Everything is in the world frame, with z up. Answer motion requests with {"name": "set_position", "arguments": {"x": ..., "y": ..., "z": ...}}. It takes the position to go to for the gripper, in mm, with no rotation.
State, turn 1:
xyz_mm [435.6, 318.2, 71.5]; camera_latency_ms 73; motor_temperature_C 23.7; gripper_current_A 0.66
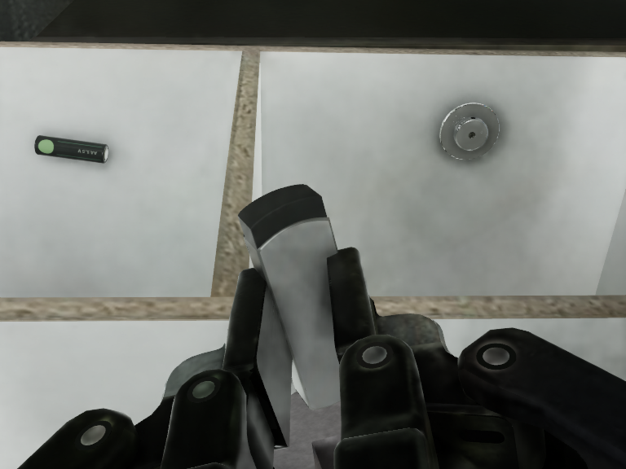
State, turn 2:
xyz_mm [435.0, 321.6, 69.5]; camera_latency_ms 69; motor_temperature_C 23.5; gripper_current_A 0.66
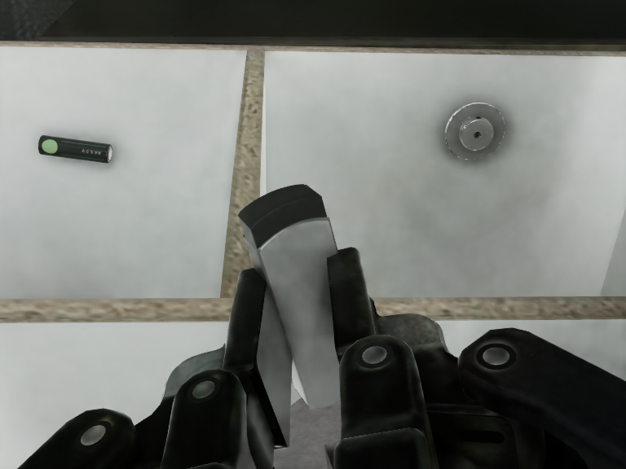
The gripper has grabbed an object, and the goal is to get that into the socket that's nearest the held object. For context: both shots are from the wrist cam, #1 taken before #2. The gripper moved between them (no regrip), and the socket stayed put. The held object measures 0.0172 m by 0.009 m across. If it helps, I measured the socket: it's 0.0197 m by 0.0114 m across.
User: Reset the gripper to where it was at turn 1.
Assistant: {"name": "set_position", "arguments": {"x": 435.6, "y": 318.2, "z": 71.5}}
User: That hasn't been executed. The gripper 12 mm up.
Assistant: {"name": "set_position", "arguments": {"x": 435.0, "y": 321.6, "z": 81.5}}
